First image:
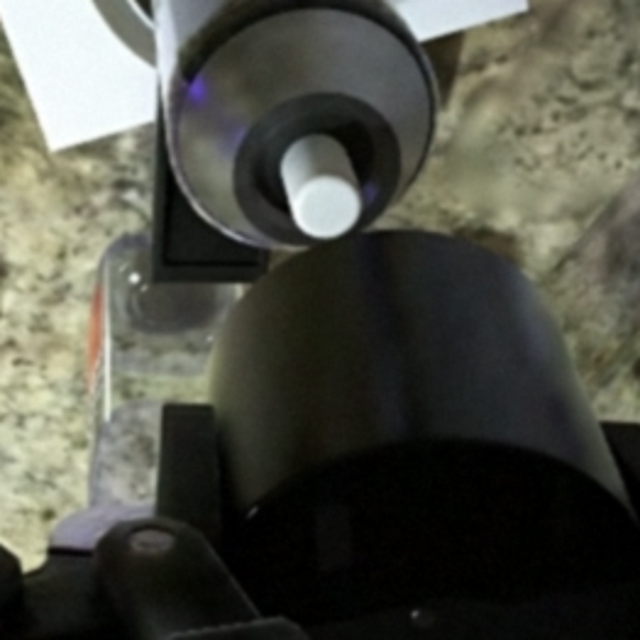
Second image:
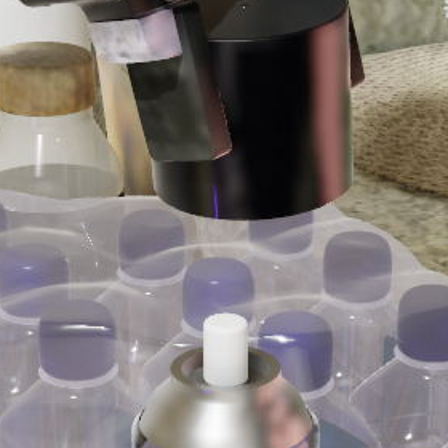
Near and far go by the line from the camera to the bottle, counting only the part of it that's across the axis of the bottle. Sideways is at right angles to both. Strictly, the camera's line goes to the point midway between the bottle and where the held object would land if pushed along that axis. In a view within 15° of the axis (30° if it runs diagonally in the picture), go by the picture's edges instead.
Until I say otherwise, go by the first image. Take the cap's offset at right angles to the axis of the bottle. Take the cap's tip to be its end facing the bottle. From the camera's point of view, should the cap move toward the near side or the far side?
Toward the near side.

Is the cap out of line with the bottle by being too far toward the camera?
No

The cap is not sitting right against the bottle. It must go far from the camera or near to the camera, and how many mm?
Near to the camera, by 7.9 mm.

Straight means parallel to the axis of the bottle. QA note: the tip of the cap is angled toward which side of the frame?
Right

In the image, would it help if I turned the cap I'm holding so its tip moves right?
No

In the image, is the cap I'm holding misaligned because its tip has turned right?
Yes

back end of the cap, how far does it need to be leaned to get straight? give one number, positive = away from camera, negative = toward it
+2°
